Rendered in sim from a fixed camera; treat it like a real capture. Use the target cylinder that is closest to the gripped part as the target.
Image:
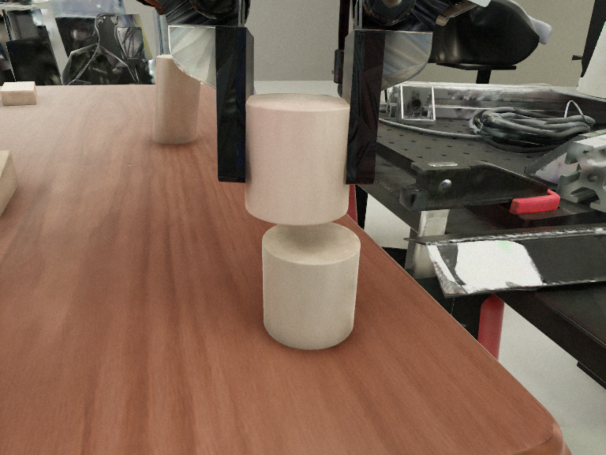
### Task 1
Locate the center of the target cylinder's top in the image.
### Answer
[311, 238]

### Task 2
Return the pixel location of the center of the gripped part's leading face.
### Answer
[296, 206]

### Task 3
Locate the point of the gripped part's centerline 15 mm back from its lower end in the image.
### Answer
[298, 154]

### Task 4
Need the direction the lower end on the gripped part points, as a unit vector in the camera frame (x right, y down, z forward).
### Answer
[-0.03, 0.92, 0.40]

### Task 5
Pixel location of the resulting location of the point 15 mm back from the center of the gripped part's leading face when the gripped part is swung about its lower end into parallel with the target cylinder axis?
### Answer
[298, 154]

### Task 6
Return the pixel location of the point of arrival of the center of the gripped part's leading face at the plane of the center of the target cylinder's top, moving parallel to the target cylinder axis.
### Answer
[295, 238]

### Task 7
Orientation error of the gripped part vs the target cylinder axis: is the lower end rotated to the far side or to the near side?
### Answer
near side

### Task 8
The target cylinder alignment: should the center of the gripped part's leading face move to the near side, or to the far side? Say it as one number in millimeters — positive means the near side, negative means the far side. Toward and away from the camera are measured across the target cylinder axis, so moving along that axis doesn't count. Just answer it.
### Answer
0.2

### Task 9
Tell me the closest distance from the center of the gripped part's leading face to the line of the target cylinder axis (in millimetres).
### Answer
4.5 mm
